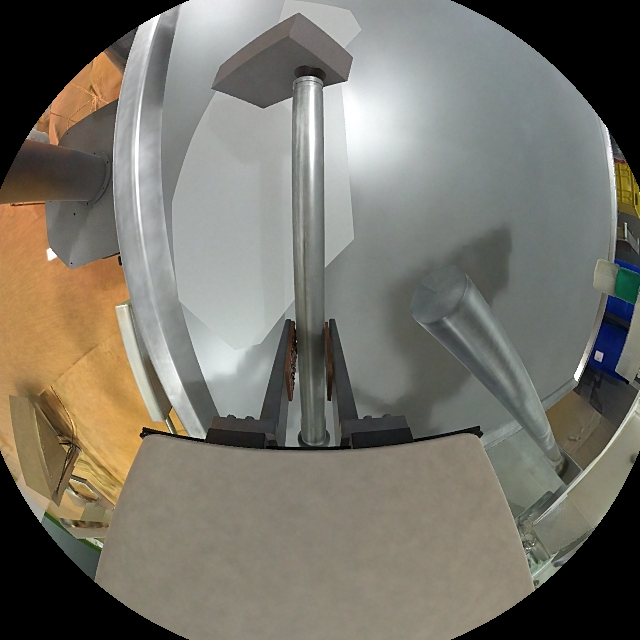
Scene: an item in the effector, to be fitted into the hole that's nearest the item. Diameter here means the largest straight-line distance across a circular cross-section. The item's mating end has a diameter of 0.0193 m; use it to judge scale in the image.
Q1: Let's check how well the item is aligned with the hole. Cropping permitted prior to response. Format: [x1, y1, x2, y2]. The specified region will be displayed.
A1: [220, 20, 360, 160]
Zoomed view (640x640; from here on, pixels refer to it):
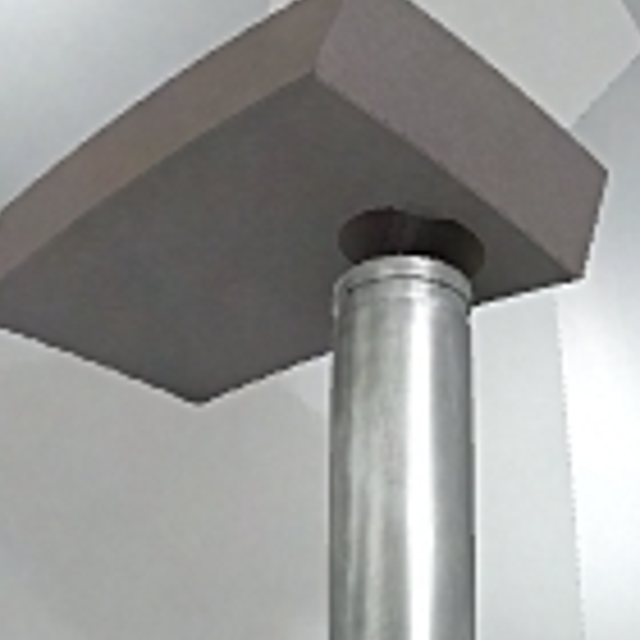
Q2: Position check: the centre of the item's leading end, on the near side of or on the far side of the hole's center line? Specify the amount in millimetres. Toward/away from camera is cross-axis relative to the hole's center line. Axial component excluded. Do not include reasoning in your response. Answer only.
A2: Near side, 2 mm
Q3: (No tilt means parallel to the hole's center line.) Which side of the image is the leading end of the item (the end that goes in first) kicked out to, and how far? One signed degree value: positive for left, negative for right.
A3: 11°
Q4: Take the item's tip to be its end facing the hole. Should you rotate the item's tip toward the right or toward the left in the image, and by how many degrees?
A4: Toward the right, 11°
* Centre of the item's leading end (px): (402, 287)
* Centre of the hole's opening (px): (411, 248)
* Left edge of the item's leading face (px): (333, 284)
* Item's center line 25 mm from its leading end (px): (401, 419)
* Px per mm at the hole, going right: 6.9
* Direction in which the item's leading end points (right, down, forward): [-0.01, -0.93, -0.36]
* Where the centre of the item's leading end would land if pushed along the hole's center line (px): (415, 243)
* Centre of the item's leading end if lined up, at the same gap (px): (398, 292)
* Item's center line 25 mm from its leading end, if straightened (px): (365, 417)
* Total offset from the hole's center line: 2 mm
